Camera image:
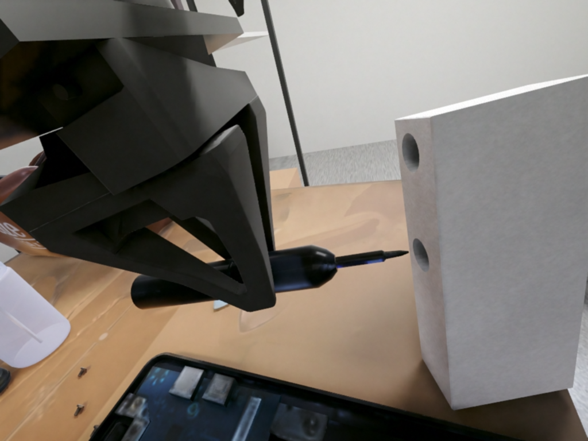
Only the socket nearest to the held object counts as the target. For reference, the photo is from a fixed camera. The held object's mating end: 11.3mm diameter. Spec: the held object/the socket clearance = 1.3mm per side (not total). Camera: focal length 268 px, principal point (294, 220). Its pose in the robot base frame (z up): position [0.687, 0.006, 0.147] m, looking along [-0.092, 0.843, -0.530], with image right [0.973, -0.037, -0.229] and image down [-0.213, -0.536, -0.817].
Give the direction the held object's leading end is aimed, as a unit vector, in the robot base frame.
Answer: [0.99, -0.14, 0.06]
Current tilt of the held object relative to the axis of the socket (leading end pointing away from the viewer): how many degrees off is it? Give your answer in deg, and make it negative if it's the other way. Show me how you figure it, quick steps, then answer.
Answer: If it were straight, the held object would be seen about 73° from end-on
It's seen about 83° from end-on
Its tail end leans 83 - 73 = 10° away from the viewer, so its leading end points toward the viewer
Answer: -10
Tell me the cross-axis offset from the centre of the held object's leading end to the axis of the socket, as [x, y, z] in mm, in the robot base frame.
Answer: [0.0, -0.9, -2.2]
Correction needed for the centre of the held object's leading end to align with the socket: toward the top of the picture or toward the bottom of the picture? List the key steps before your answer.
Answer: Leading end at (408, 251), socket at (420, 255)
Gap along the axis ≈ 4.4 mm
Pushed straight in, it lands at (419, 249)
Its miss has a component of 5.7 px toward the top of the picture
Scale that way ≈ 2.58 px/mm
Offset = 5.7 / 2.58 = 2.2 mm
Answer: Down
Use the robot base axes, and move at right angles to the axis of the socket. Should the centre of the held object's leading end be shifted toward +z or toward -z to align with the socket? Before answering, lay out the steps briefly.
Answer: Move toward the bottom of the picture ≈ 2.2 mm, along [0.03, -0.70, -0.71]
Move away from the viewer ≈ 0.9 mm, along [-0.03, 0.71, -0.70]
z: 2.2 × -0.71 + 0.9 × -0.7 = -2.2 mm
Answer: -z
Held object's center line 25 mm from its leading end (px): (346, 261)
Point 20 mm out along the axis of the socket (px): (371, 266)
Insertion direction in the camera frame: [0.97, -0.23, -0.06]
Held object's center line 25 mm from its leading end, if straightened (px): (347, 265)
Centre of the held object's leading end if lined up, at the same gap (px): (409, 257)
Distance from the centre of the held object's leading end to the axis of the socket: 2.4 mm
